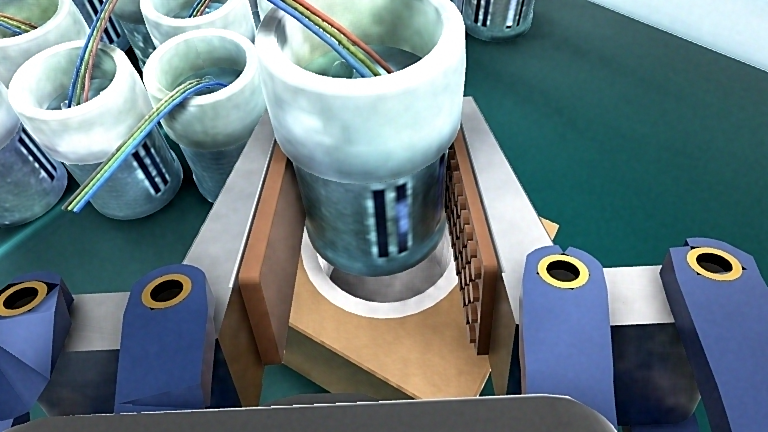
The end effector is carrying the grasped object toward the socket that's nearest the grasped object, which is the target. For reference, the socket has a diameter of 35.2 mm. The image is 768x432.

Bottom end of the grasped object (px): (376, 218)
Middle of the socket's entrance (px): (385, 239)
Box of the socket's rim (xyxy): [316, 185, 453, 302]
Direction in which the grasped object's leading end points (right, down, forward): [0.04, 0.62, 0.79]
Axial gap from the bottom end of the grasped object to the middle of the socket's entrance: 9.8 mm
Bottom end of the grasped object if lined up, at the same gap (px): (384, 218)
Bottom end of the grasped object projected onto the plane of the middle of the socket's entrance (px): (377, 239)
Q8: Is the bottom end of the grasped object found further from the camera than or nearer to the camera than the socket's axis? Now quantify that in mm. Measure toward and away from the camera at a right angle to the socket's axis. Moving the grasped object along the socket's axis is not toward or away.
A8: Further, 0.2 mm
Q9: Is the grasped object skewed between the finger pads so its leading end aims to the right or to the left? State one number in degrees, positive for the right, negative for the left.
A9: 0
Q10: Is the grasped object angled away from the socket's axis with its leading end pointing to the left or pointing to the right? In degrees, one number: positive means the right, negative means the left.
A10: 1
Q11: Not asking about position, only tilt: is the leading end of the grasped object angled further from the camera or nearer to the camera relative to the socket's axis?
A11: Nearer
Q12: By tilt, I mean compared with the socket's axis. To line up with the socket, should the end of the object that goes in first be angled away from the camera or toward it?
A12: away
